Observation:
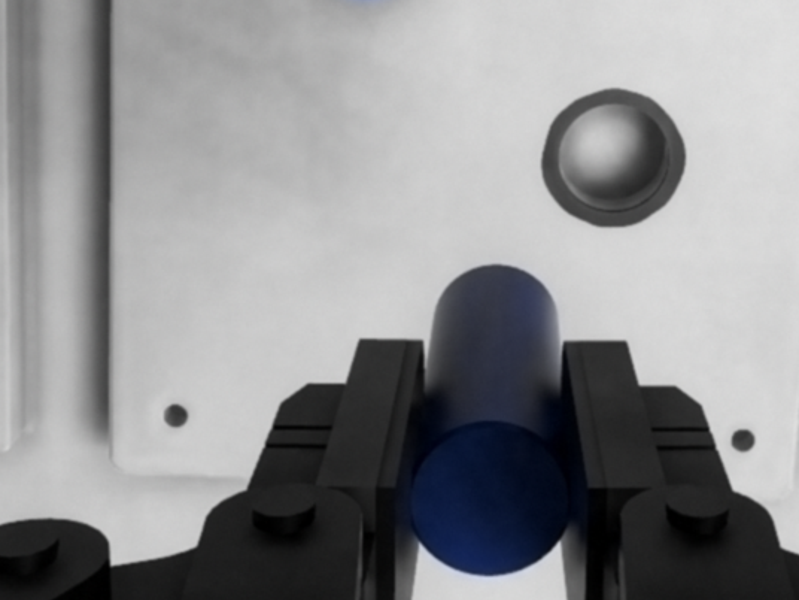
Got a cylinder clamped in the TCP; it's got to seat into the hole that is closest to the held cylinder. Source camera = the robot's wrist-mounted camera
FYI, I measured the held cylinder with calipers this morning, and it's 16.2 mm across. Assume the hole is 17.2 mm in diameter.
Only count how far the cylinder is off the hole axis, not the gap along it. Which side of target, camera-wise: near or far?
Far.
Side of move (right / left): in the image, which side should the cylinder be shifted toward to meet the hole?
Right
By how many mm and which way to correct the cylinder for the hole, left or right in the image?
18.7 mm right
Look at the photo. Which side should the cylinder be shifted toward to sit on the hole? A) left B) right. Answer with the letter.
B
